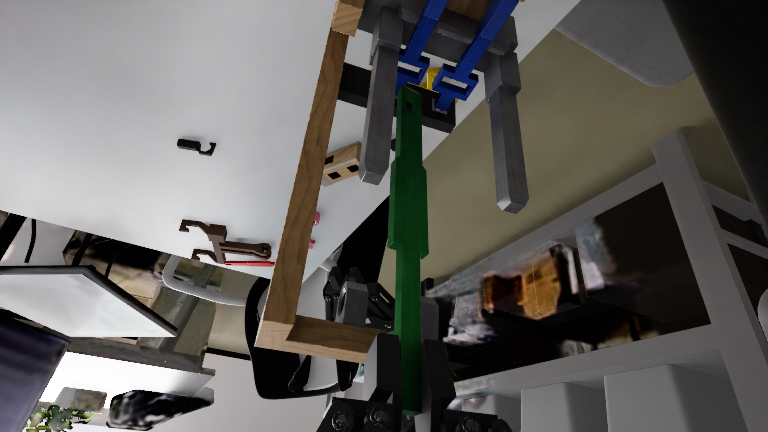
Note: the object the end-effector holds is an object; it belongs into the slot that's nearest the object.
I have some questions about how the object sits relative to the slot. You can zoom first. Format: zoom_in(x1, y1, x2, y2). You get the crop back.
zoom_in(340, 40, 470, 170)
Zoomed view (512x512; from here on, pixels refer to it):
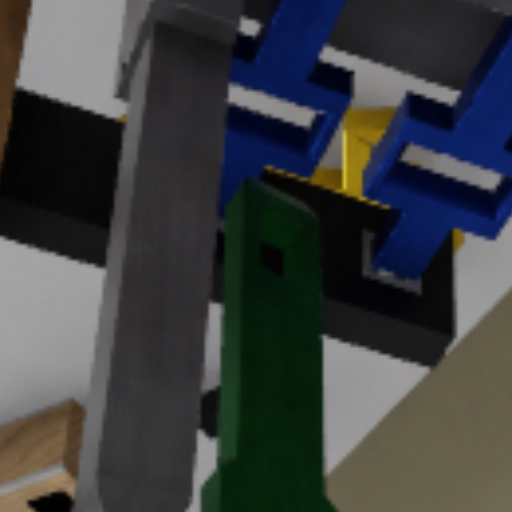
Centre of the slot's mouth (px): (259, 117)
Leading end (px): (273, 195)
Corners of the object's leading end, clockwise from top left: (246, 170), (311, 202), (298, 219), (234, 187)
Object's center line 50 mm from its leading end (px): (271, 456)
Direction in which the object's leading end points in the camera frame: [0.04, -0.79, 0.61]

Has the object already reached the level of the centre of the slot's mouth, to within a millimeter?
No
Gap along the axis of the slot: 18.2 mm
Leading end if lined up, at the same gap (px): (253, 206)
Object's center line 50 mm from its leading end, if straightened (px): (254, 484)
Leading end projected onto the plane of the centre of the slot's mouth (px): (278, 106)

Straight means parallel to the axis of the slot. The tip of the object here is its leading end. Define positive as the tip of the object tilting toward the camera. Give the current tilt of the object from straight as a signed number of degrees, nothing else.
-6

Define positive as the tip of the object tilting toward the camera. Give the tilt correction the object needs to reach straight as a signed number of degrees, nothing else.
6

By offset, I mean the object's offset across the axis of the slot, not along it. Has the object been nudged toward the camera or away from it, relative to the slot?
Toward it

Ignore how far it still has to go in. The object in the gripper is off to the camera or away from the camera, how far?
To the camera, 2.1 mm.

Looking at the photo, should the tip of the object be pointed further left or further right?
It should be pointed further right.

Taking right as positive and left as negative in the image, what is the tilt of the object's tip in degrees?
-2°

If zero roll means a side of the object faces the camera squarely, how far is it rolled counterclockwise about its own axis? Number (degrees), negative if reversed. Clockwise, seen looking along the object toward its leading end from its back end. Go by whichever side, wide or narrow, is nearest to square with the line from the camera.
-31

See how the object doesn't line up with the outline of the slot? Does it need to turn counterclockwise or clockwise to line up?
counterclockwise
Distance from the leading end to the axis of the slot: 3.3 mm
